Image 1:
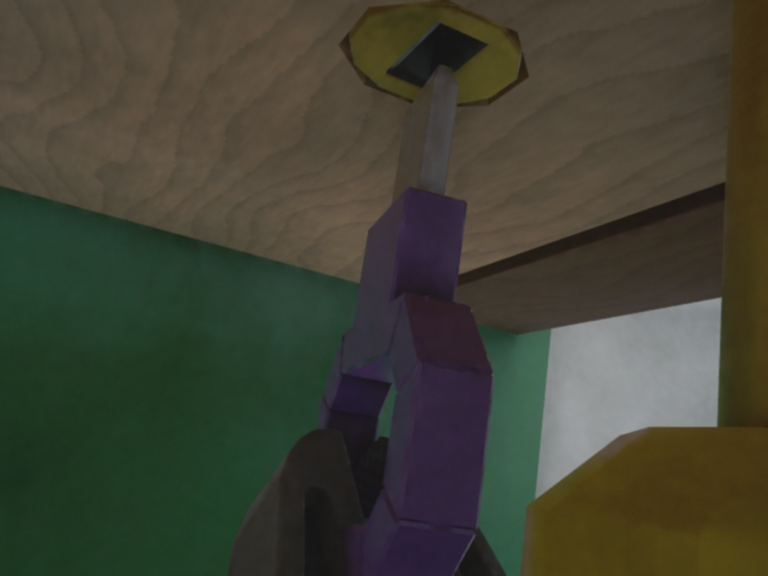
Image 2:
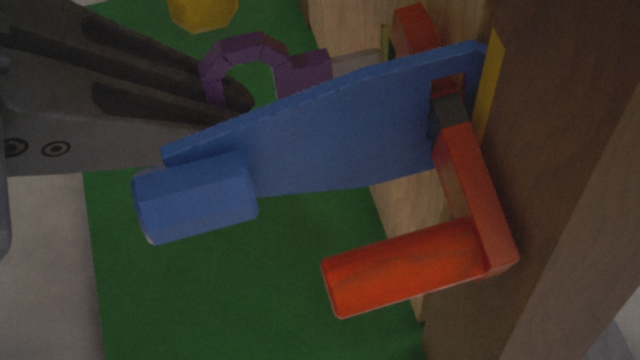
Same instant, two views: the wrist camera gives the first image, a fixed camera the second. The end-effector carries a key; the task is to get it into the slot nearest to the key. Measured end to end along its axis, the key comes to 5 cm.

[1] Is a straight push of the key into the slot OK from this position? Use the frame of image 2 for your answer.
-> No. Roll the key 11.2° clockwise, as seen from its rear end. Then guide it straight in.
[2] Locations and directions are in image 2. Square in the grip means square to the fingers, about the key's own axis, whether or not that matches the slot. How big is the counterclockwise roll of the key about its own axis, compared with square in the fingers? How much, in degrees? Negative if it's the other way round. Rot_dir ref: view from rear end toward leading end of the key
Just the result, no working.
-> 13.5
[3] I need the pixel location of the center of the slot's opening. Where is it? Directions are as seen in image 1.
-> [433, 59]
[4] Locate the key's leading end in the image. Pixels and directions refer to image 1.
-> [434, 81]
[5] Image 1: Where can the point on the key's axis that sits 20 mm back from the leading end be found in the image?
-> [407, 260]
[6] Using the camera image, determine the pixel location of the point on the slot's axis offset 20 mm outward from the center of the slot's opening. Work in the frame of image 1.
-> [404, 236]
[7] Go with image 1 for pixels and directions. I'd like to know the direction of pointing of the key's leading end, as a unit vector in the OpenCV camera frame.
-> [0.15, -0.96, 0.25]
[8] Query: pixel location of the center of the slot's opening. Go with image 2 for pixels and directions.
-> [391, 57]
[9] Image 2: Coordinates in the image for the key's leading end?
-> [383, 61]
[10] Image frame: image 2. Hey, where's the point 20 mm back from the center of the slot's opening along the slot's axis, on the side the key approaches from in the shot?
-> [322, 74]
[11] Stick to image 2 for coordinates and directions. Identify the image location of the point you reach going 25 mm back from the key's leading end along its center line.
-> [296, 81]
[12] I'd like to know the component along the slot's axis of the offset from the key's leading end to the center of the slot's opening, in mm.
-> 2.5
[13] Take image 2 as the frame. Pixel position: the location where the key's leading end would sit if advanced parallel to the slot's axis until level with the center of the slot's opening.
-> [391, 58]
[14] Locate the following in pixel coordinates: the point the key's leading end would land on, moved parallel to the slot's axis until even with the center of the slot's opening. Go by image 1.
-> [437, 60]
